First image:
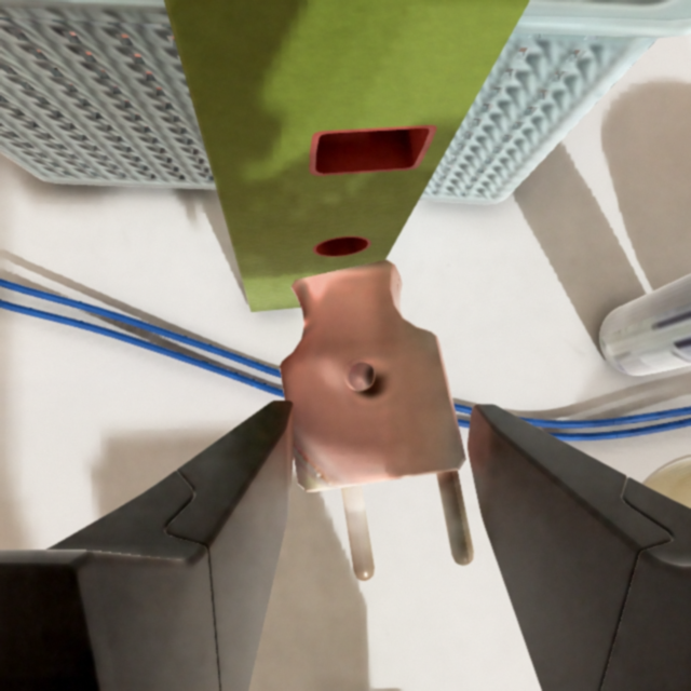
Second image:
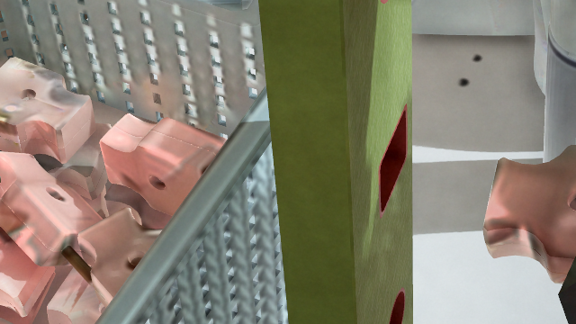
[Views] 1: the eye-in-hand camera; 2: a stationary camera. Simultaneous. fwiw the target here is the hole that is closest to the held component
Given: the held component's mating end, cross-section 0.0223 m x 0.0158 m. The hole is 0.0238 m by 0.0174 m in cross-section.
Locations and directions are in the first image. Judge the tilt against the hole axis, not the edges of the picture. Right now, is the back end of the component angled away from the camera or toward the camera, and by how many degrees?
Toward the camera, 7 degrees
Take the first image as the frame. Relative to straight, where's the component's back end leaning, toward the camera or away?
It's leaning toward the camera.
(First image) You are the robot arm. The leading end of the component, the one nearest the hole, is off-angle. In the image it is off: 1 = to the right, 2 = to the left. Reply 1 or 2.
2
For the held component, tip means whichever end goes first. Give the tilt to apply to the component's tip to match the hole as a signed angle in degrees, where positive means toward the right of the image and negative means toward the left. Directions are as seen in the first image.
+2°
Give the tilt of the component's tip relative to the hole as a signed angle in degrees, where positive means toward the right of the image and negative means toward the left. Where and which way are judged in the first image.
-2°
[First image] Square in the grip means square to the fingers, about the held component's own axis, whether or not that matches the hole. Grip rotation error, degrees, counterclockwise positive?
+14°
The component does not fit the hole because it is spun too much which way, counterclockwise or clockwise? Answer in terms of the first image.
counterclockwise
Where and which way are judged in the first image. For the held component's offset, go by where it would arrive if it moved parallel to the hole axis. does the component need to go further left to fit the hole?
no
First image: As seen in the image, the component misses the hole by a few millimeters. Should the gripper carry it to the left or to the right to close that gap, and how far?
To the right, 8.4 mm
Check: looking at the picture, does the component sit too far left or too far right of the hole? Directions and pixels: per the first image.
Too far left
